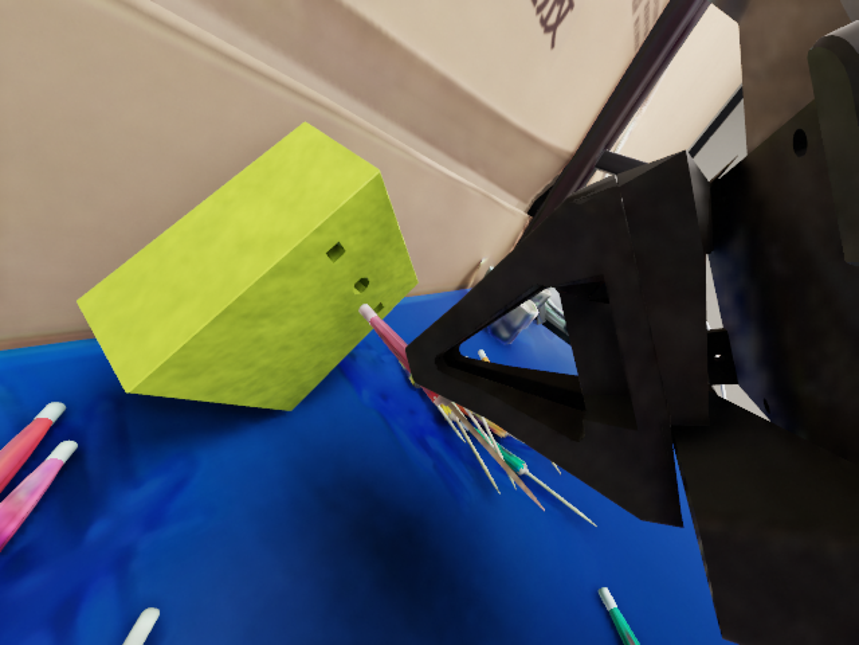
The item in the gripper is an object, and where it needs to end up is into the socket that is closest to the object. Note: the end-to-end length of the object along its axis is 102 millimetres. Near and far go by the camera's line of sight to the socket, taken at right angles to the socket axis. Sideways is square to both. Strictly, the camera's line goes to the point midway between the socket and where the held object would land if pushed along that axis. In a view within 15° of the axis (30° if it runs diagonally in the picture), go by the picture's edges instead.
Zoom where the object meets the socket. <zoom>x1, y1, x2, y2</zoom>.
<zoom>270, 210, 410, 350</zoom>
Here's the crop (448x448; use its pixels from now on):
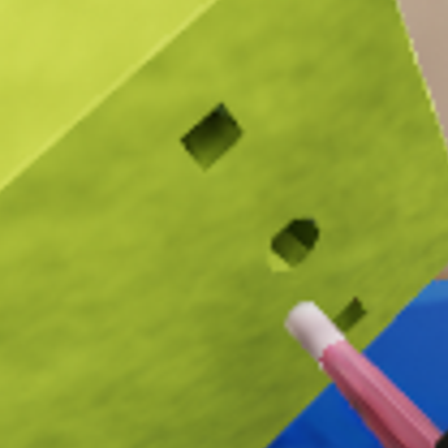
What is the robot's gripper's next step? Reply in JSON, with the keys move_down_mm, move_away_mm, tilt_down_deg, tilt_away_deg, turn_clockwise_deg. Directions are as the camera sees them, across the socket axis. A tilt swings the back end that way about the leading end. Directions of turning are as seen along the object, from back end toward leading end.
{"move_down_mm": -6.7, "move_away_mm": 3.6, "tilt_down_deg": -5, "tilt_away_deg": -3, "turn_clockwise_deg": 0}
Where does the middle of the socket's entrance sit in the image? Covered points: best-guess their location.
(293,244)
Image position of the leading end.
(296,311)
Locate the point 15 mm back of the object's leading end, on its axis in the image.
(364,387)
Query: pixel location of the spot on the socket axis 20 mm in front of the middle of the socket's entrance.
(386,327)
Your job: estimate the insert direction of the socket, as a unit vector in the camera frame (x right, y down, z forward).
[-0.72, -0.61, 0.33]
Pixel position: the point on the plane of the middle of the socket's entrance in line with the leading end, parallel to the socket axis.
(249,269)
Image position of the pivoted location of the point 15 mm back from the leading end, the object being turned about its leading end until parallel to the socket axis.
(370,379)
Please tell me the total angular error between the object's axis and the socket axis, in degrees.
6
